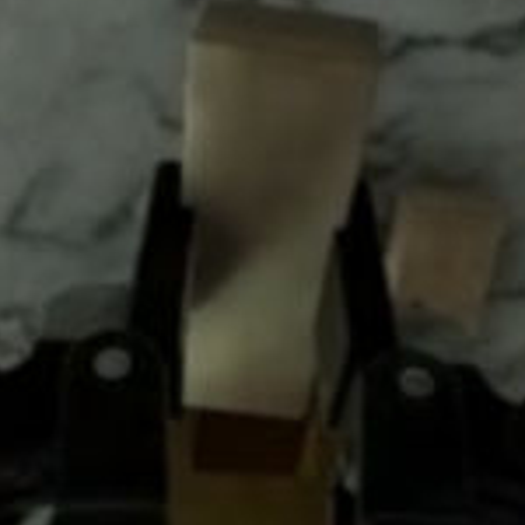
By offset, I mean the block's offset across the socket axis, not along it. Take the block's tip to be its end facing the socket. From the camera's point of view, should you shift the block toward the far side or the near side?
The near side

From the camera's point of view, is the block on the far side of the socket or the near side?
The far side

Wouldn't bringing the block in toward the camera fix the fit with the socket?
Yes

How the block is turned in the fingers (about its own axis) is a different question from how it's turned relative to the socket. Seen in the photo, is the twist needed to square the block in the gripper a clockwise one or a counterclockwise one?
It's a counterclockwise twist.

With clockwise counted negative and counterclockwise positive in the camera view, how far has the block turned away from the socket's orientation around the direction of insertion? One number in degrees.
-5°

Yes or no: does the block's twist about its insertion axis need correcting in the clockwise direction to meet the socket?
No

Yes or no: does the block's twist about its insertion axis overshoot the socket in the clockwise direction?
Yes

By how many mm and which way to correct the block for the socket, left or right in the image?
4.1 mm right

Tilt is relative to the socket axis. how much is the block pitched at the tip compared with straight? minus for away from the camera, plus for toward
+2°

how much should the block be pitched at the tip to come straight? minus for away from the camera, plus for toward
-2°
